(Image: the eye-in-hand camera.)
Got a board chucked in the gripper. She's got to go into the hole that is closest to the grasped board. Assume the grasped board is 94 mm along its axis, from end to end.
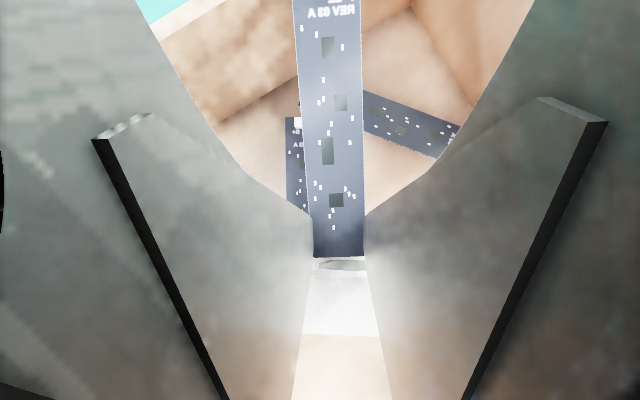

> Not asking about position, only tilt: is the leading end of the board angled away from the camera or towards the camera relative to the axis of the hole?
Towards
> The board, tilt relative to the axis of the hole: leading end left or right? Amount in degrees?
4 degrees right
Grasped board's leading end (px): [339, 256]
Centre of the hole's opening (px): [358, 265]
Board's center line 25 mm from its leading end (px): [335, 191]
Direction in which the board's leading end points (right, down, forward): [0.06, 0.96, 0.29]
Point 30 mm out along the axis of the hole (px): [362, 187]
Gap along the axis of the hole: 2.7 mm
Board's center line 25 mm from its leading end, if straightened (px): [341, 192]
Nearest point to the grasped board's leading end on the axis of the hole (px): [358, 259]
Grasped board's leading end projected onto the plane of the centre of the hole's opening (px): [338, 262]
